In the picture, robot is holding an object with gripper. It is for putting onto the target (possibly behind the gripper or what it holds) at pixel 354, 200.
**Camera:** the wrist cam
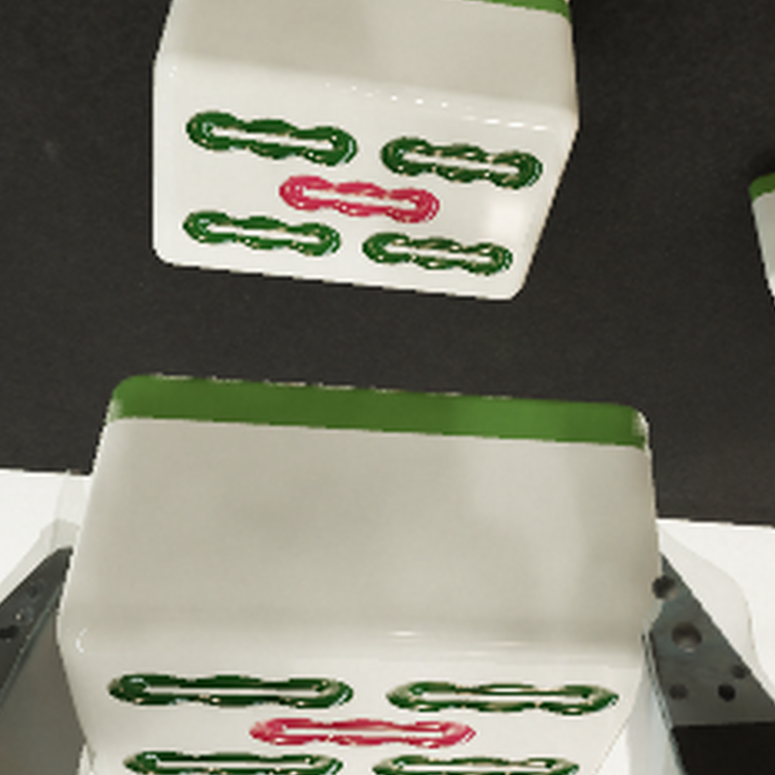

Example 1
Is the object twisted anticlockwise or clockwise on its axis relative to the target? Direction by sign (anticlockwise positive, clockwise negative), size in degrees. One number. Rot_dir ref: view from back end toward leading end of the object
4
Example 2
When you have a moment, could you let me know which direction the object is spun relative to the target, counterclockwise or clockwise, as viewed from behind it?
Counterclockwise
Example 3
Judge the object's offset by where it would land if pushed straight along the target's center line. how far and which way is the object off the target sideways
4.3 mm right
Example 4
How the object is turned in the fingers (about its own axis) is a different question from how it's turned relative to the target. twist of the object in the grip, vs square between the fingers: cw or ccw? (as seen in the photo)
cw
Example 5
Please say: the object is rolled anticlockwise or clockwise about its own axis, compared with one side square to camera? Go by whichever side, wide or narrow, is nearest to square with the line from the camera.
Clockwise
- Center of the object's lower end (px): (376, 485)
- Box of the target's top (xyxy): [148, 61, 582, 309]
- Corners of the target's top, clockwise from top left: (156, 61), (582, 127), (511, 309), (148, 265)
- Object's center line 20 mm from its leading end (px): (361, 710)
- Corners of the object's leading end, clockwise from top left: (112, 365), (651, 400), (577, 576), (138, 558)
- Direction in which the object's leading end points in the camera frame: [-0.04, -0.72, 0.70]
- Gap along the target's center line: 34.9 mm
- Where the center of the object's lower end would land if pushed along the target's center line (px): (394, 200)
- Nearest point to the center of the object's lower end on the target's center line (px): (328, 485)
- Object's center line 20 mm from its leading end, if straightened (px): (362, 711)
